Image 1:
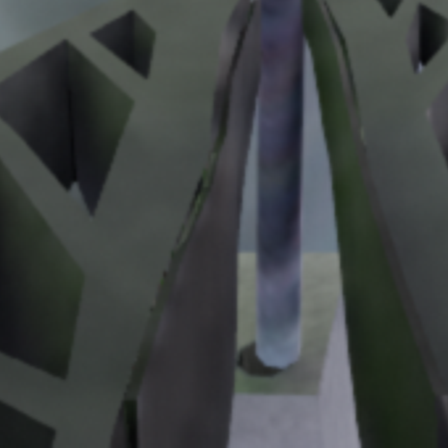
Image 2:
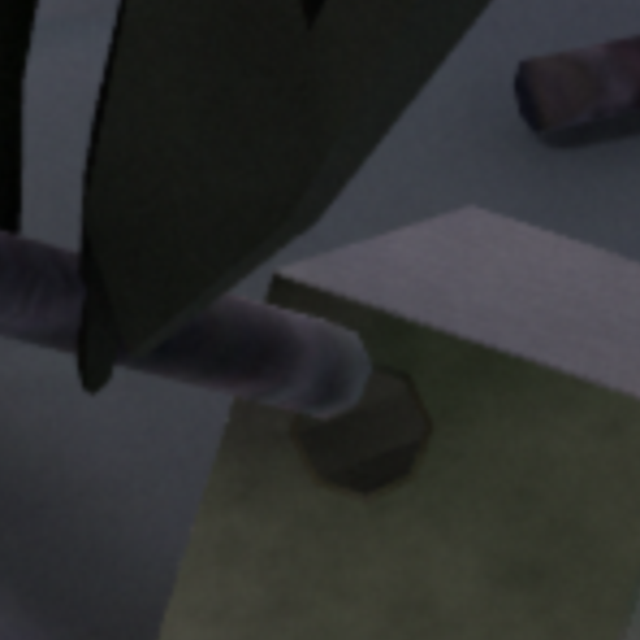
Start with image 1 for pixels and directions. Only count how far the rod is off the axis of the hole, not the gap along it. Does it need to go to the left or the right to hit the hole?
left
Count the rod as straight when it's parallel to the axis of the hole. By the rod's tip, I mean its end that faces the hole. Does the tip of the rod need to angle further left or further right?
Further right
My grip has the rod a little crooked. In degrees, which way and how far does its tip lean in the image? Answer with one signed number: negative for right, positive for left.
6°
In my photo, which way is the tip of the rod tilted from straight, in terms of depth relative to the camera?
Away from the camera
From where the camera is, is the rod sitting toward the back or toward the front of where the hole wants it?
front
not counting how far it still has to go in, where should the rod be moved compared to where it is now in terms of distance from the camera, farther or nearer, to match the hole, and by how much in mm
farther, 3 mm
